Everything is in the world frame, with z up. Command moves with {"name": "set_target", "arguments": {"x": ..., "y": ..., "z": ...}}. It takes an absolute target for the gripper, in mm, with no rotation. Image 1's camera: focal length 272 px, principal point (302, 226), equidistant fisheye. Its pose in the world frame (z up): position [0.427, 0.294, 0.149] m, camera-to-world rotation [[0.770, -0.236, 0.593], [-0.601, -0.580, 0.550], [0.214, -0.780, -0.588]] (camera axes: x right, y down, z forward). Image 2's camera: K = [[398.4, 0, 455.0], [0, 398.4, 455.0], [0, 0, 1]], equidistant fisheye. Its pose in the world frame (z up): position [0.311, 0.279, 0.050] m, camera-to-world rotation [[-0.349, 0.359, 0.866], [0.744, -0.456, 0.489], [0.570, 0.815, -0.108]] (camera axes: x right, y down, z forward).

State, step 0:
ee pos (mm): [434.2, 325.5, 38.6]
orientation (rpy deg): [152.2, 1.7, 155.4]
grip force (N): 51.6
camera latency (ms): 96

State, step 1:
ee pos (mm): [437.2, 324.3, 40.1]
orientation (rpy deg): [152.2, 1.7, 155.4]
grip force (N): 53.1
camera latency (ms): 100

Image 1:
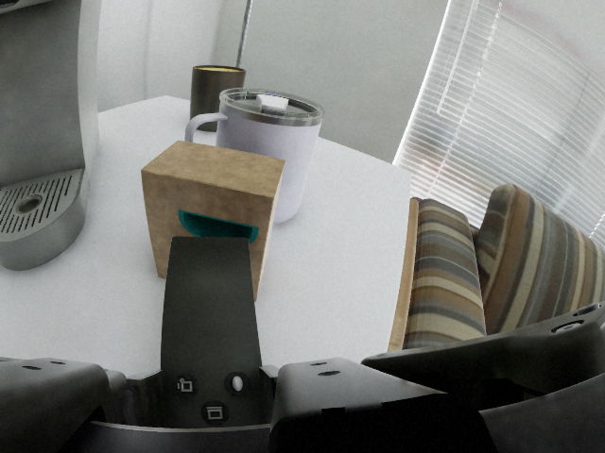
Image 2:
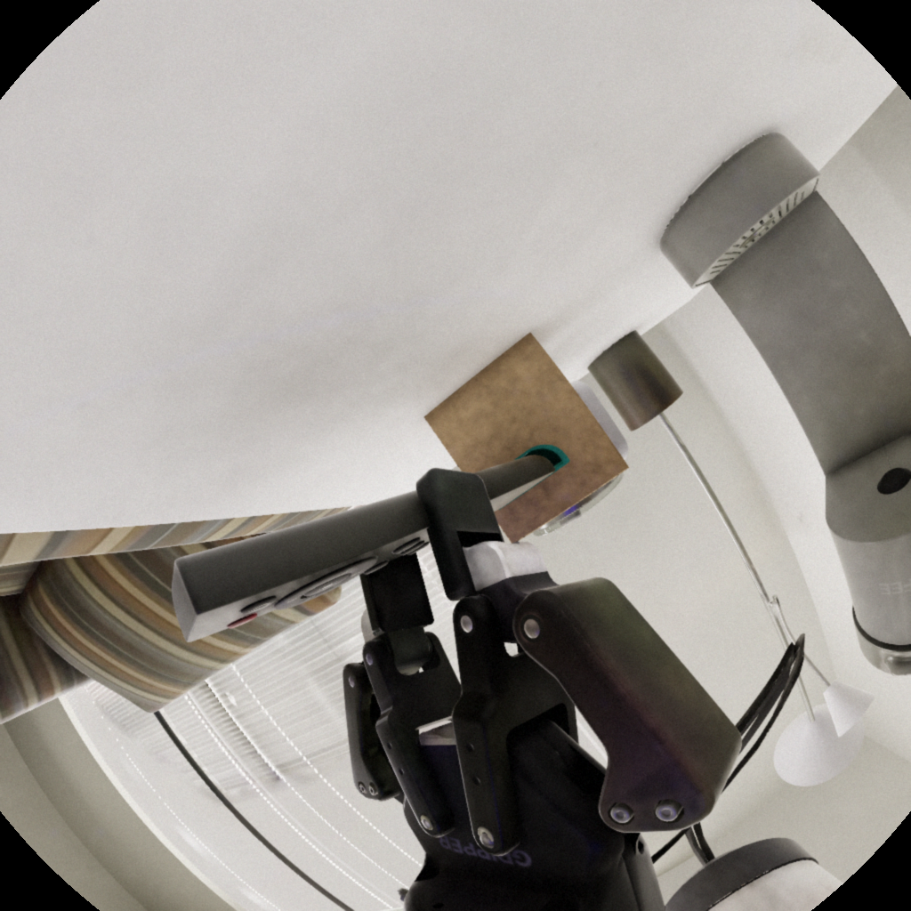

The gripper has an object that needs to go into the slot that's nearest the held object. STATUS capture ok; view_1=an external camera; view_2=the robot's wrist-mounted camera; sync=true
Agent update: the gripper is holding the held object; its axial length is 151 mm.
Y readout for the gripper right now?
324.3 mm

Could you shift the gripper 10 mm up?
{"name": "set_target", "arguments": {"x": 437.2, "y": 324.3, "z": 50.1}}

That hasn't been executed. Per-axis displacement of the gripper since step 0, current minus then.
[3.0, -1.2, 1.5]

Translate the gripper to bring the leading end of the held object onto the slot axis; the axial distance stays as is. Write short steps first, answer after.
Now at [437.2, 324.3, 40.1]
Move by [-0.5, 0.5, -0.5]
x: 437.2 - 0.5 = 436.7
y: 324.3 + 0.5 = 324.8
z: 40.1 - 0.5 = 39.6
Answer: {"name": "set_target", "arguments": {"x": 436.7, "y": 324.8, "z": 39.6}}
